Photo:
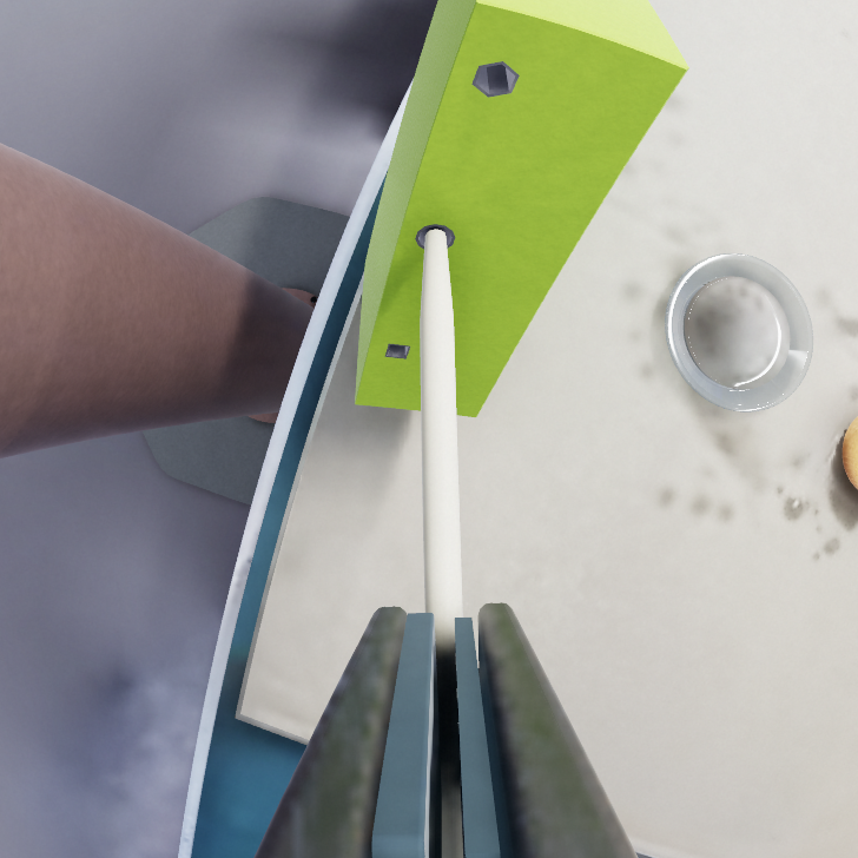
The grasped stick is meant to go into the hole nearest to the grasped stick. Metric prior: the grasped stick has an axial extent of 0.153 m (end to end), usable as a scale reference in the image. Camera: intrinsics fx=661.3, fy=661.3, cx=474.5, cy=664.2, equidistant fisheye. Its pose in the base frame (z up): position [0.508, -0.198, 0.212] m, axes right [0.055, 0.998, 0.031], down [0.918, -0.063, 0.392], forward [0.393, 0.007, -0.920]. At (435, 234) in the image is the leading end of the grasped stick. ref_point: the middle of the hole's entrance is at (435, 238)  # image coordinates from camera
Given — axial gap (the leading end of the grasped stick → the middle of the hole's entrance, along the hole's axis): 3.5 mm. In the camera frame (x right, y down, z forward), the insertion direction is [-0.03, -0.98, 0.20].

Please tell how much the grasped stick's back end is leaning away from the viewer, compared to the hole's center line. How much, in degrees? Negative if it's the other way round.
5
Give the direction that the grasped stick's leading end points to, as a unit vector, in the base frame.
[-0.87, 0.03, -0.49]
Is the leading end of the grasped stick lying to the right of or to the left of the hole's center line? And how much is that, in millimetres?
0.0 mm
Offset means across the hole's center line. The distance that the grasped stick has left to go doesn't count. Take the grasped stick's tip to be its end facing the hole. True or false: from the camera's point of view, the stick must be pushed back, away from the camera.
True
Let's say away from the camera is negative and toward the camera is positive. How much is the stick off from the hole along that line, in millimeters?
+4.1 mm
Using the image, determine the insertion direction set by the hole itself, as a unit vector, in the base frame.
[-0.82, 0.03, -0.57]
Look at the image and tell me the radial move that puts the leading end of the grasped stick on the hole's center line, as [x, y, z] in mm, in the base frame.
[2.3, -0.3, -3.3]
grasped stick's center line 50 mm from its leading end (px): (441, 519)
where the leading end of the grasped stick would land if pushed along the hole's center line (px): (435, 220)
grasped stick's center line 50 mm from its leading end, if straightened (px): (437, 506)
